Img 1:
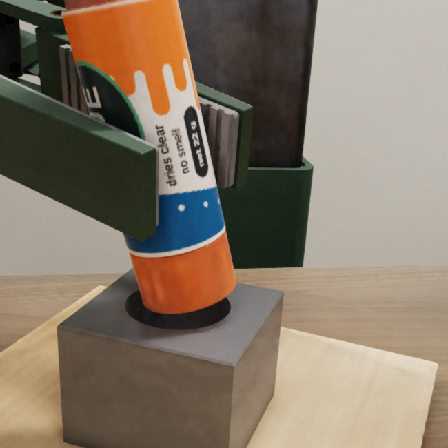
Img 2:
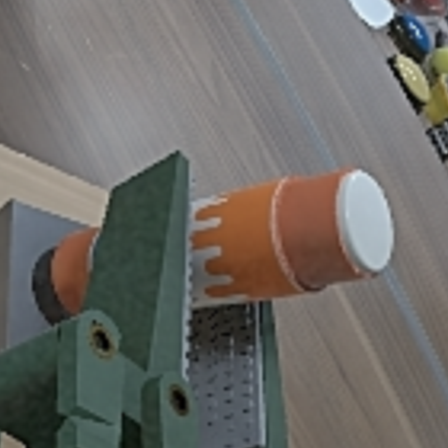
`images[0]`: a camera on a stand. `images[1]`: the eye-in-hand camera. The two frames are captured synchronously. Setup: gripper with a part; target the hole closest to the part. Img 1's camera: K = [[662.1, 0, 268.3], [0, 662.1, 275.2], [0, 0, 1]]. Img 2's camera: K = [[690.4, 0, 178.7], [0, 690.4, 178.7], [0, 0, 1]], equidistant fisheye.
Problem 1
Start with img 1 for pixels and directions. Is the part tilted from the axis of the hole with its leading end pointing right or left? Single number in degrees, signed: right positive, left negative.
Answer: +14
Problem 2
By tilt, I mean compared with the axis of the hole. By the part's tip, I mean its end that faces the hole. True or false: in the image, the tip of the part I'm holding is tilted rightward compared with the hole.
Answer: True
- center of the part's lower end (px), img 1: (190, 291)
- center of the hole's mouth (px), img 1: (178, 304)
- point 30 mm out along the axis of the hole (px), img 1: (180, 206)
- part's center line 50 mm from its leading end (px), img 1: (147, 117)
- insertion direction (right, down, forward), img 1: [-0.08, 0.91, 0.40]
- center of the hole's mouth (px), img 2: (74, 292)
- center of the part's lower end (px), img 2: (86, 275)
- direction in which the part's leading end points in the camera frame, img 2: [-0.74, 0.21, 0.64]
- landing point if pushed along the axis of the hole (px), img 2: (76, 281)
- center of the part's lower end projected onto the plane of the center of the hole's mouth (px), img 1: (189, 308)
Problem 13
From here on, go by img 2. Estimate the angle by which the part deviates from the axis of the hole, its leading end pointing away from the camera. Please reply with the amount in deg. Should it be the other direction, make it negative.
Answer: +4
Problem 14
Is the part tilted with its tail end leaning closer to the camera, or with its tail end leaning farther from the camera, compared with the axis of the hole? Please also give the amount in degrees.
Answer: closer, 4°
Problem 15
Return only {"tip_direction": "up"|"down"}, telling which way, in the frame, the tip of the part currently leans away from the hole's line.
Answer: {"tip_direction": "up"}
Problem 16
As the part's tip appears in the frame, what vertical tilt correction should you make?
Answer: Tip tilted down
